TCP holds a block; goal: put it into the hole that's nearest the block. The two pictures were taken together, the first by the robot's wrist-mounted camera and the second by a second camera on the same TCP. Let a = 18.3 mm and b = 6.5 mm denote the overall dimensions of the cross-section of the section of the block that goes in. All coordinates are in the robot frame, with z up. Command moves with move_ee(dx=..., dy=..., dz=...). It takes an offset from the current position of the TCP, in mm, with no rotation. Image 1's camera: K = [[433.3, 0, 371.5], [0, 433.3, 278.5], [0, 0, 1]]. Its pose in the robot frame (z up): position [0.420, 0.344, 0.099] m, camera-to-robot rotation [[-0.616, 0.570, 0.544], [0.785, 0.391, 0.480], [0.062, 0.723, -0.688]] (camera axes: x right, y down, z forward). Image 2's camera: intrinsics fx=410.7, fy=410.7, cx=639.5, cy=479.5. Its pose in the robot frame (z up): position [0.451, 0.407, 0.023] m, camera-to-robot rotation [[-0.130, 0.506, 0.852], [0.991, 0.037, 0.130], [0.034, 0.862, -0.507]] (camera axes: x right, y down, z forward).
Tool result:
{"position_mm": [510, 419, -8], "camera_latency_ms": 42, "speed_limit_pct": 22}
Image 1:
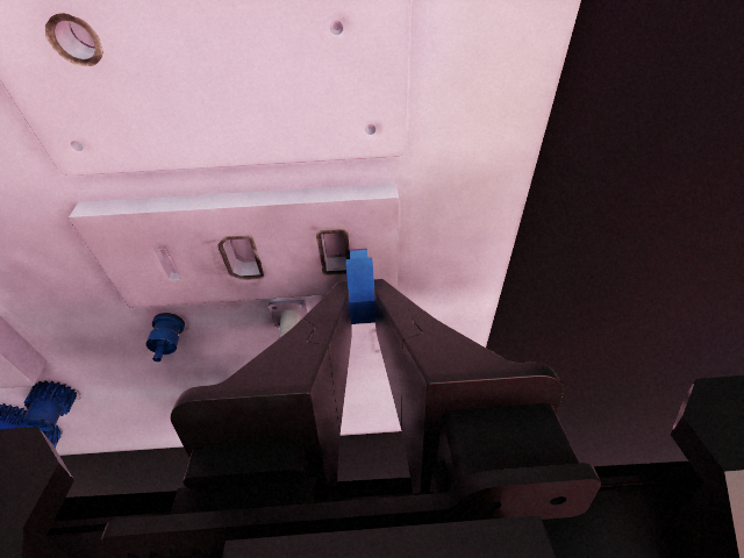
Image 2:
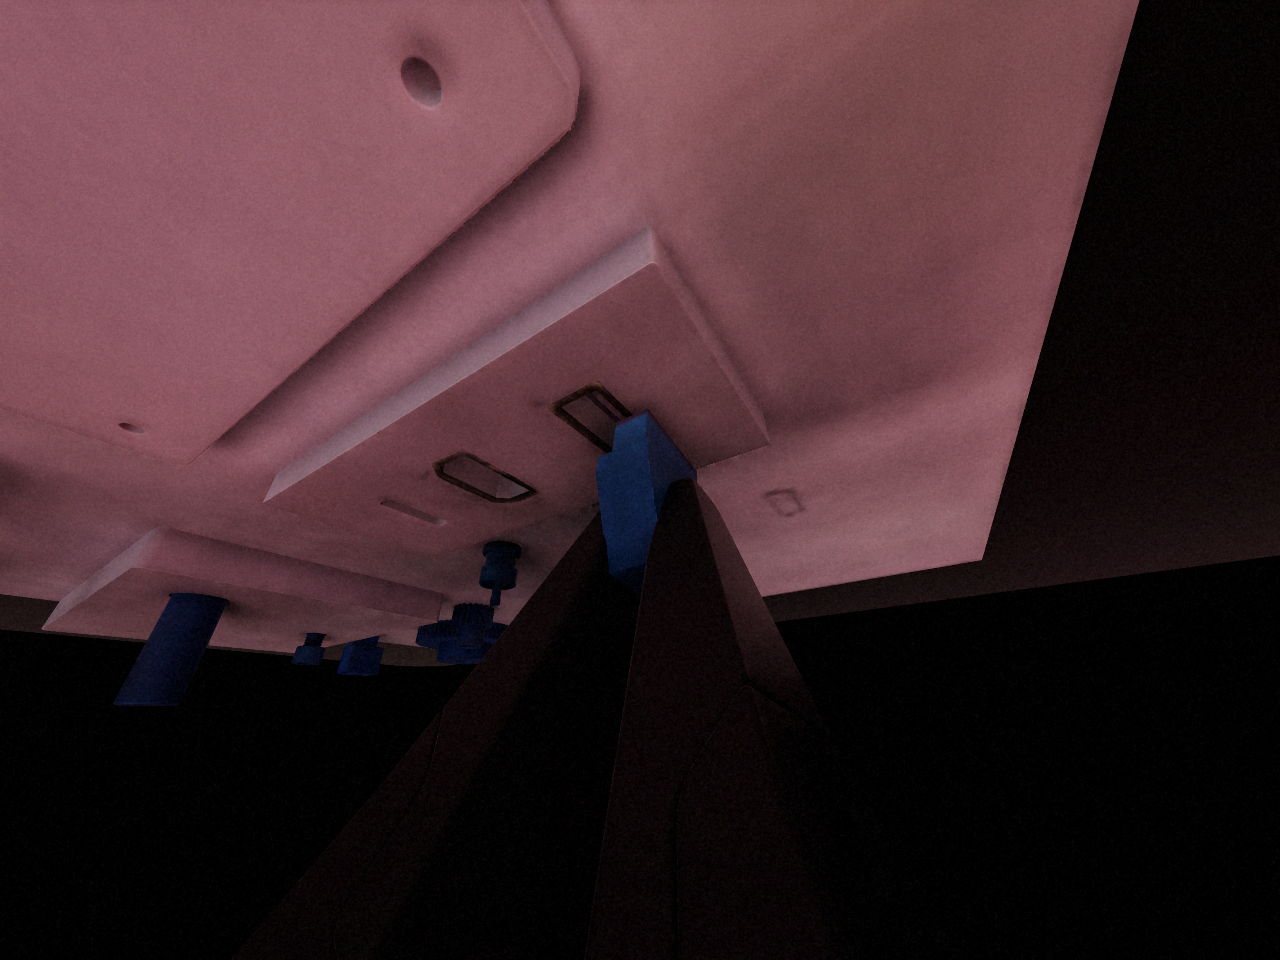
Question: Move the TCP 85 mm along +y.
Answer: move_ee(dx=0, dy=85, dz=0)
